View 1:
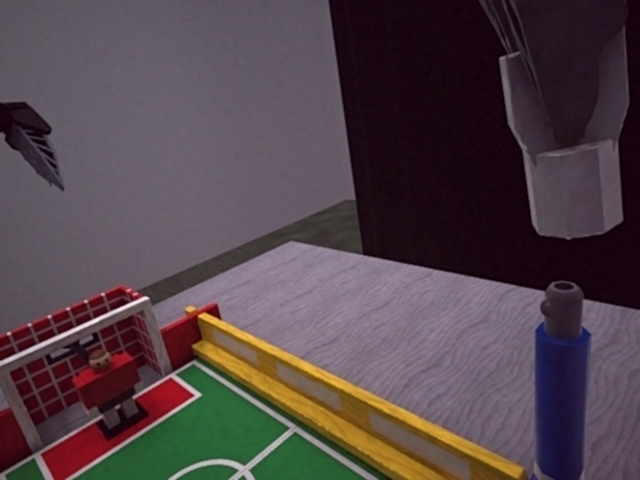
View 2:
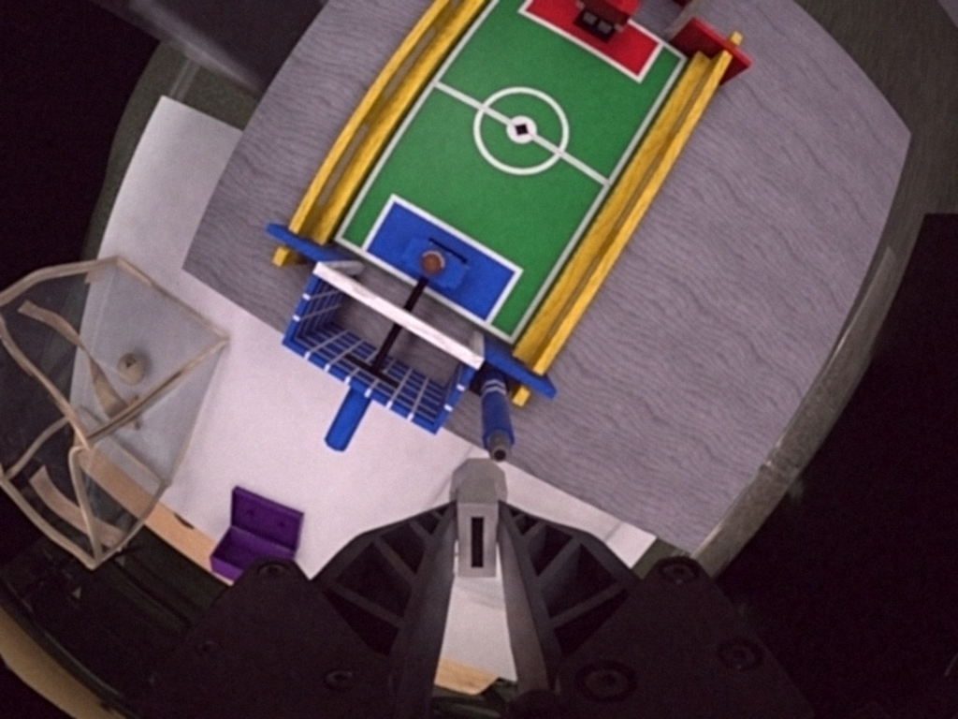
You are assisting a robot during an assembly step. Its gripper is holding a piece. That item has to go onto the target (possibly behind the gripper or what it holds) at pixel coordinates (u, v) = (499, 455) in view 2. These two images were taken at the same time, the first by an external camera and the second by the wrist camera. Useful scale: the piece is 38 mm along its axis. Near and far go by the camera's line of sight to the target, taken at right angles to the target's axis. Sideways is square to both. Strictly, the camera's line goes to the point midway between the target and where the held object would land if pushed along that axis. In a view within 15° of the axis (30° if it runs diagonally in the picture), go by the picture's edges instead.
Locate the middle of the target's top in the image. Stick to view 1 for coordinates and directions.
(563, 286)

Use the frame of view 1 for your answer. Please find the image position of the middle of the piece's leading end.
(575, 223)

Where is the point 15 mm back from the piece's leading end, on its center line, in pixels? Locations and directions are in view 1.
(568, 157)

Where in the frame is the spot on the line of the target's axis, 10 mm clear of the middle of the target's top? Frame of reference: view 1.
(565, 249)

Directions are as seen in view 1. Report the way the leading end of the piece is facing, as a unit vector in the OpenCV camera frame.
[0.27, 0.91, 0.30]

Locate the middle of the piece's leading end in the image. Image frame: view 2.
(478, 481)

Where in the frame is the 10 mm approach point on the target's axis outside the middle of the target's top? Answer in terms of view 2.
(501, 467)

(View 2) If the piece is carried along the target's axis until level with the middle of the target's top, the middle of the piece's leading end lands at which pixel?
(479, 455)

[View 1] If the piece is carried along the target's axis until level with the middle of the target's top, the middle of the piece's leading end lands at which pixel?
(572, 300)

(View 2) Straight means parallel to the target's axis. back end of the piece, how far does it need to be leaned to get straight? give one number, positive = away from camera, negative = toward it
+6.7°

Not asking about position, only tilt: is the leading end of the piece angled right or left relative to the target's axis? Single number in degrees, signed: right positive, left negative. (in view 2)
0.0

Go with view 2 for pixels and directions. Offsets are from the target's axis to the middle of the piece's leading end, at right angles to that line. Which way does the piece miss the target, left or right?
left

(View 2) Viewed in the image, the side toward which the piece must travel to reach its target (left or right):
Right
